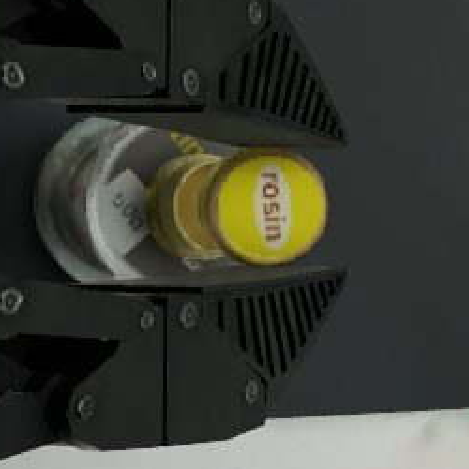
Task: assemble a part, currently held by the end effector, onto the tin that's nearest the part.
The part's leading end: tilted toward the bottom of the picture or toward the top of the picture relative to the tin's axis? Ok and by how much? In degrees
down, 0.6°
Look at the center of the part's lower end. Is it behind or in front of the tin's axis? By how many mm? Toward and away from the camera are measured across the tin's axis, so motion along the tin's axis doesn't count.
in front, 6 mm
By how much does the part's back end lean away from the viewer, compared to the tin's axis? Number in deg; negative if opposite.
-18.5
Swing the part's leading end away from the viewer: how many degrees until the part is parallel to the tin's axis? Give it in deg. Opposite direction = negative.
-18.5
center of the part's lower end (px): x=262, y=206
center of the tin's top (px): x=220, y=207
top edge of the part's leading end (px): x=262, y=147
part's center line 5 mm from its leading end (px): x=268, y=206
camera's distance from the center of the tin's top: 25.0 cm
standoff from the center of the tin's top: 27 mm
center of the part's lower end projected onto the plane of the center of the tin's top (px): x=198, y=206
